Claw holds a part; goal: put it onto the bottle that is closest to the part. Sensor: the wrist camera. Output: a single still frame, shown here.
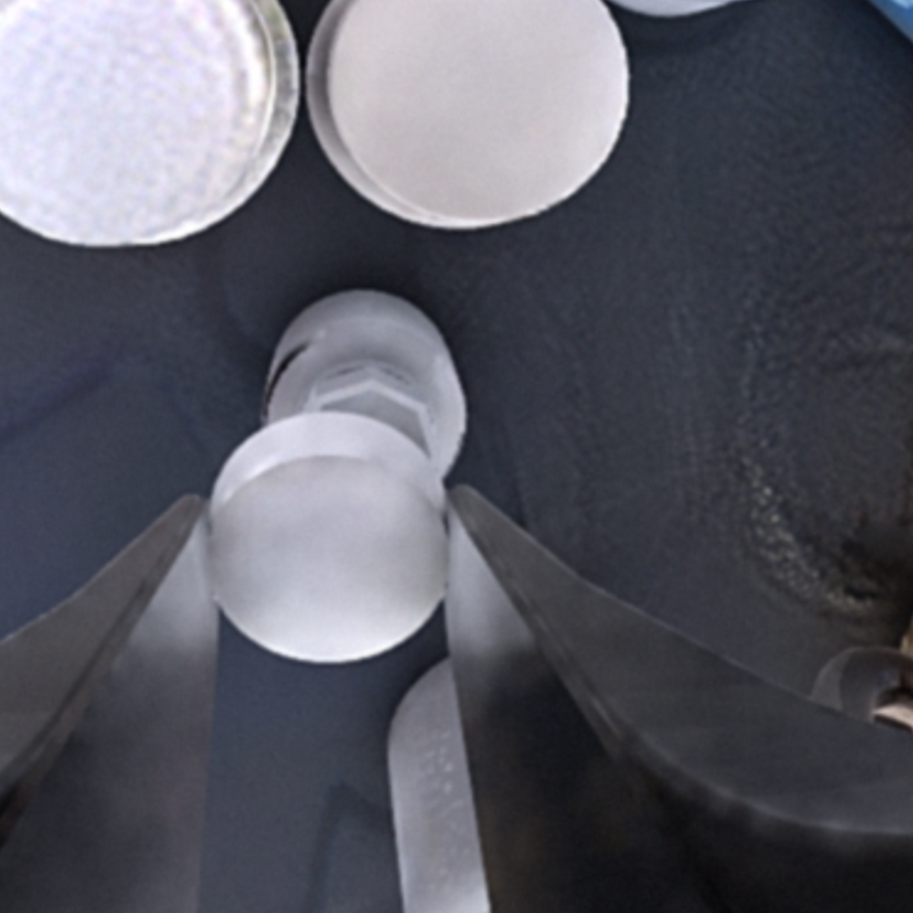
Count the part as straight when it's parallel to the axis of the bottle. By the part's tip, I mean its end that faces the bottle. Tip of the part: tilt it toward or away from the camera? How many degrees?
Away, 8°
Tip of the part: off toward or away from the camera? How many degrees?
Toward, 8°
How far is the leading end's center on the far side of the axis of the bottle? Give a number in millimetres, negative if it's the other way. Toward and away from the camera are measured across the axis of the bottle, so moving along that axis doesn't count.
-5.1
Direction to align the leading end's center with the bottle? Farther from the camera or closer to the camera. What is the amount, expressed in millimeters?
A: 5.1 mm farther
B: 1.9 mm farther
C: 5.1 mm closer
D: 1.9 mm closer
A
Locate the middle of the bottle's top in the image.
(366,452)
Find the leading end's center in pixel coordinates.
(329,513)
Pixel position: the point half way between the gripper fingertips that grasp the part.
(317,517)
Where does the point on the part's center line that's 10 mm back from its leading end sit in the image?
(329,560)
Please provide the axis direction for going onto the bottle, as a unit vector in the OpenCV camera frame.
[-0.02, -0.39, 0.92]
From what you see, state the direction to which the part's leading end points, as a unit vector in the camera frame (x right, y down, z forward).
[-0.03, -0.51, 0.86]
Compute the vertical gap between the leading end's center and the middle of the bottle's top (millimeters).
34.4 mm
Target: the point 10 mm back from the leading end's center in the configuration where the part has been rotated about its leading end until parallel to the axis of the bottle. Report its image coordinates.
(328,549)
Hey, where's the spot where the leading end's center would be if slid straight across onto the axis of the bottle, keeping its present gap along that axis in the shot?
(374,551)
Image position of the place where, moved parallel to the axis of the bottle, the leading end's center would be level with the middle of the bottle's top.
(329,421)
